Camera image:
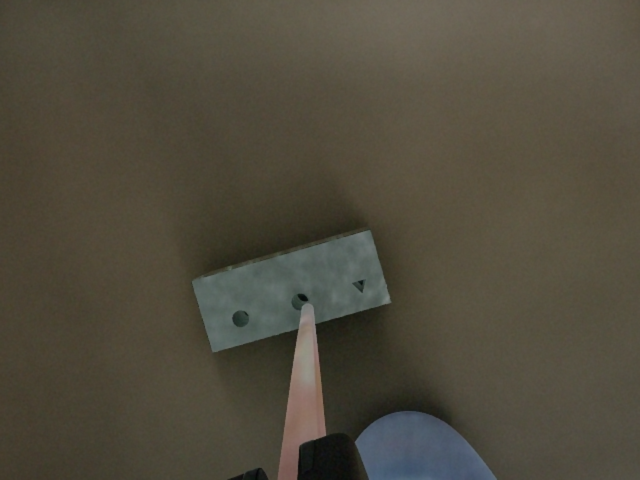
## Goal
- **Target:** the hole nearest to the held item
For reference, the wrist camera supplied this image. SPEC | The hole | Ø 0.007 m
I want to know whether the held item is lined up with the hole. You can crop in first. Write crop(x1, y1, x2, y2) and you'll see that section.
crop(250, 260, 350, 360)
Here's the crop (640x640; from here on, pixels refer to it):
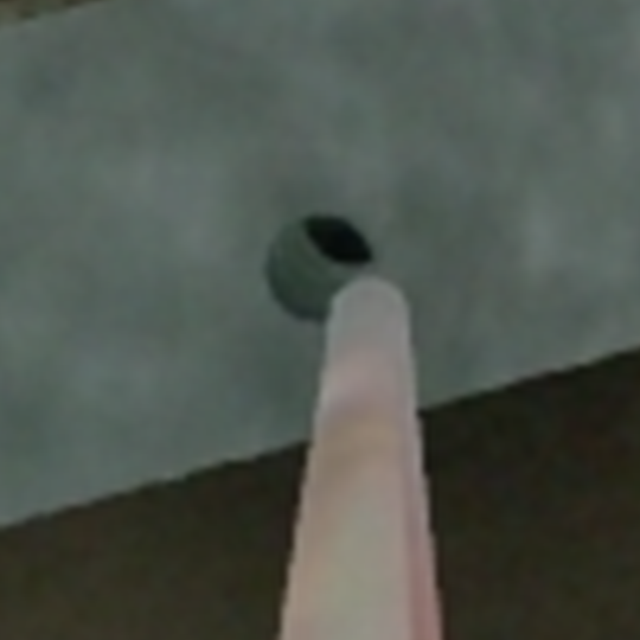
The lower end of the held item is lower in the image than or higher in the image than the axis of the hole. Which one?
lower
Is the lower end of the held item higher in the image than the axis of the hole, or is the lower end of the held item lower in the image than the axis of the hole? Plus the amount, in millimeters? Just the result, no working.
1.6 mm lower
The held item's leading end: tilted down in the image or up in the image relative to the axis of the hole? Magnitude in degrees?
0.9° down
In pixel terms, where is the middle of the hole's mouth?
(319, 269)
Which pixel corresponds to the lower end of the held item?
(369, 311)
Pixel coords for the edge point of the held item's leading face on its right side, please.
(405, 311)
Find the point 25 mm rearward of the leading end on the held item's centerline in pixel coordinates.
(367, 372)
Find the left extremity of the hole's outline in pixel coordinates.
(264, 268)
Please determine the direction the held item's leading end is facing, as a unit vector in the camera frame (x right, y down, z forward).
[-0.02, -0.04, 1.00]
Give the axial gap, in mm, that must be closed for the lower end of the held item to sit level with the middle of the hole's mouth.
Unclear when looking along the axis: roughly 0 to 22 mm. A side view would help.
